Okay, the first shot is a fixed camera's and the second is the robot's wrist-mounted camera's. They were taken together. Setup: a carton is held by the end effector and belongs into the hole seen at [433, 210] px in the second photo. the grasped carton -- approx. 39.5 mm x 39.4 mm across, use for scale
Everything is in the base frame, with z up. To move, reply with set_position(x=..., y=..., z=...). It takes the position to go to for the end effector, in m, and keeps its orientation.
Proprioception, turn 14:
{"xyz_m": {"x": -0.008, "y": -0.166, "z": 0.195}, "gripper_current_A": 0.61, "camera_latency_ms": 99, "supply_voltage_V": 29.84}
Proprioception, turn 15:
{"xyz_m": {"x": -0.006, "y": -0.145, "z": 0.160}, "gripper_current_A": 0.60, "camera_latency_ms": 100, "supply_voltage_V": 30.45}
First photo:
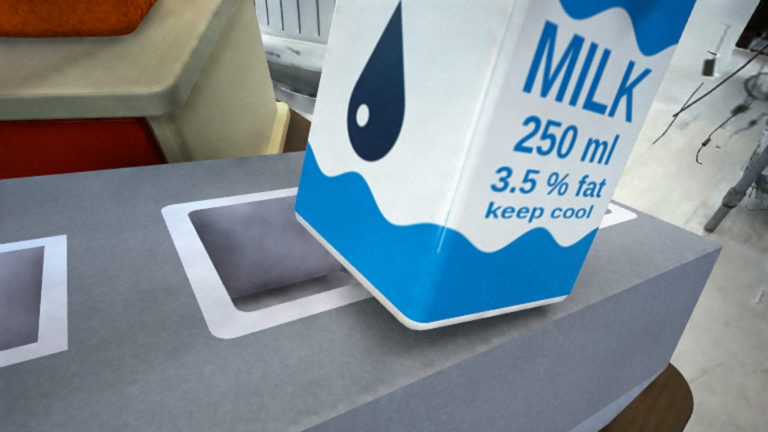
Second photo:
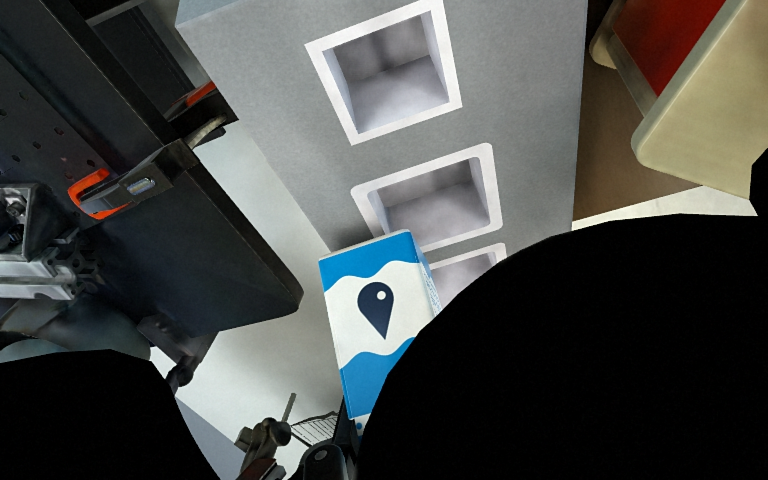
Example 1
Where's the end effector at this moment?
{"x": -0.006, "y": -0.145, "z": 0.160}

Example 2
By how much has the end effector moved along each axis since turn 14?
{"x": 0.002, "y": 0.021, "z": -0.035}

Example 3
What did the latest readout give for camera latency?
100 ms
